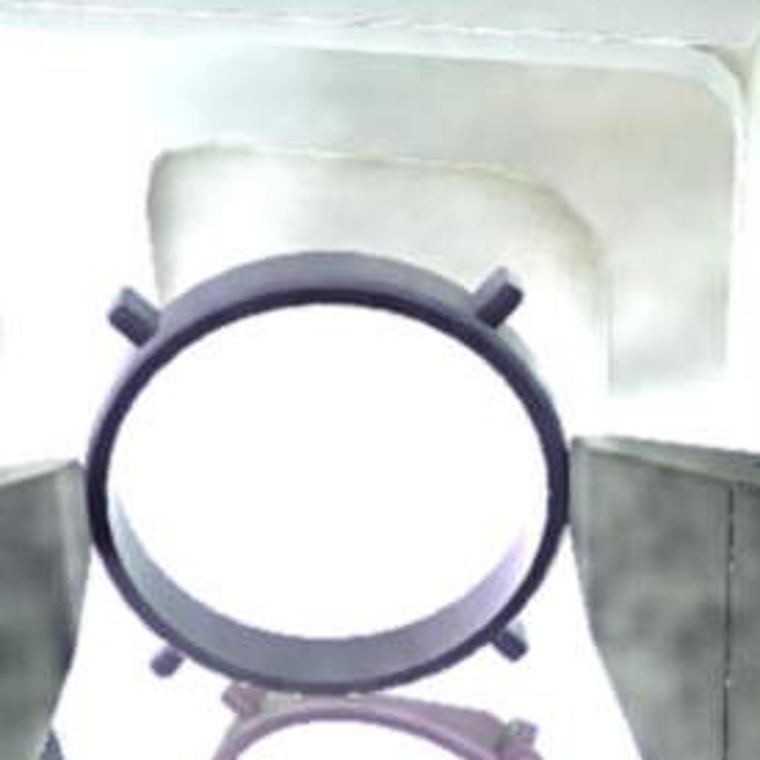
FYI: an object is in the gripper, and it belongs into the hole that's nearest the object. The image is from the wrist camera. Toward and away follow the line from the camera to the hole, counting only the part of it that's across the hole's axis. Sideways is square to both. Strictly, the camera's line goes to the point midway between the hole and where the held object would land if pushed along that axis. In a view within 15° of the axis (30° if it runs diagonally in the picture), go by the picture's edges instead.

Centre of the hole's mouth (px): (363, 382)
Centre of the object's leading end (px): (326, 462)
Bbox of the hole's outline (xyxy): [108, 131, 614, 614]
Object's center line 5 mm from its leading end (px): (327, 489)
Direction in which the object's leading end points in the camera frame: [0.01, -0.43, 0.90]
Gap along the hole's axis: 1.34 cm
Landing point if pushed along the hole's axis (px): (365, 389)
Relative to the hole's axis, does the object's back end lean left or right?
Right
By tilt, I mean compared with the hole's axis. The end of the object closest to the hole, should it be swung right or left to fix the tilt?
It should be swung right.
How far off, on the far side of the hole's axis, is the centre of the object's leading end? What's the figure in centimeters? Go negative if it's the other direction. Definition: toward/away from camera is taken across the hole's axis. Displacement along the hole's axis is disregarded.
0.07
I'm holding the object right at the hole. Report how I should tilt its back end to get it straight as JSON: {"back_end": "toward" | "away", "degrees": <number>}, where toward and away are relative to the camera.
{"back_end": "away", "degrees": 12}
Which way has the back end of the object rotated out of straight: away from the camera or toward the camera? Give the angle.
Toward the camera, 12°
